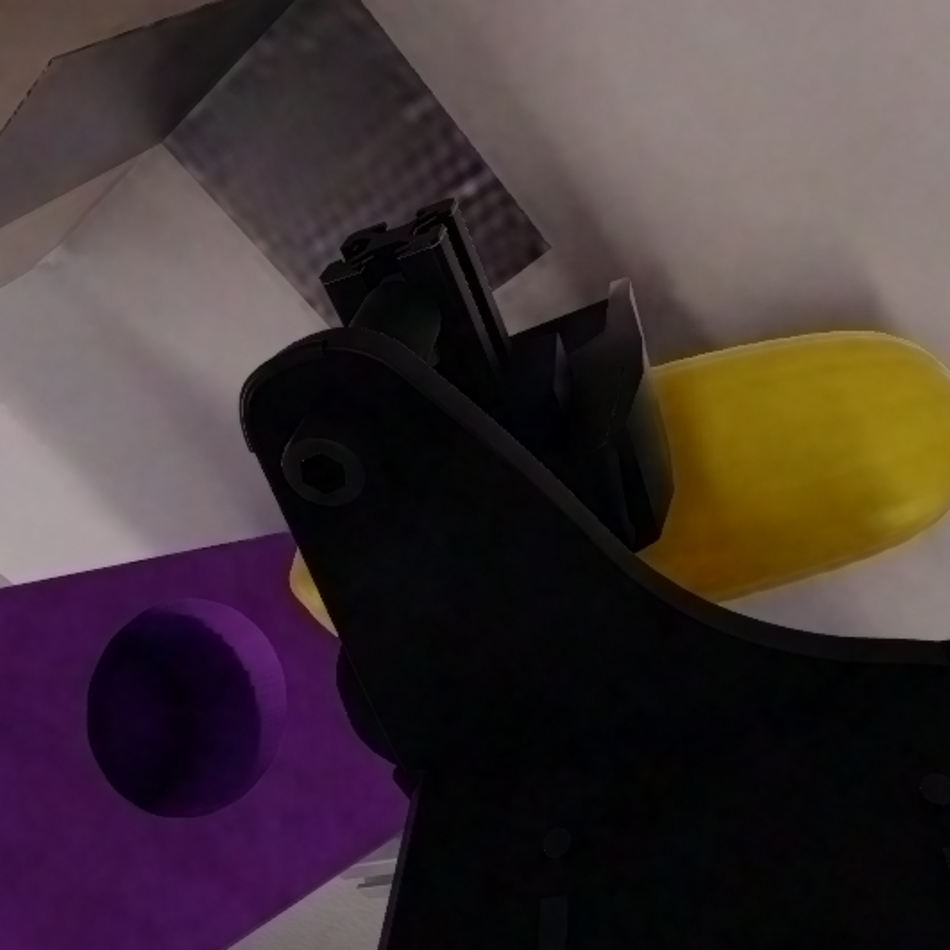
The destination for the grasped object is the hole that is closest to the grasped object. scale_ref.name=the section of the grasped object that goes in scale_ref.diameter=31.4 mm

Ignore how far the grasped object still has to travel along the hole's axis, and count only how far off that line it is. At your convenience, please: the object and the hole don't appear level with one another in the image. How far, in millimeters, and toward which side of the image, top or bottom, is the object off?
Toward the top, 12.3 mm

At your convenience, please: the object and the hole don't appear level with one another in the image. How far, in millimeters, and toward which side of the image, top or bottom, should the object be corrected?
Toward the bottom, 12.3 mm

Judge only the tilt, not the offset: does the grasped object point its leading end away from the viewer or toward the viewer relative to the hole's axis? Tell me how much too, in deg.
toward, 24 degrees
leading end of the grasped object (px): (292, 584)
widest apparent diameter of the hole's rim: 220 px
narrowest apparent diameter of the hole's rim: 198 px
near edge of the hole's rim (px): (89, 744)
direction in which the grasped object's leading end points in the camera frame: [-0.95, 0.26, 0.16]
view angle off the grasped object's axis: 62 degrees
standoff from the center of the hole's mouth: 31.3 mm
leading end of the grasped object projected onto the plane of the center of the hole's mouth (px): (177, 629)
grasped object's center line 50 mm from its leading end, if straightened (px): (559, 478)
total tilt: 24 degrees
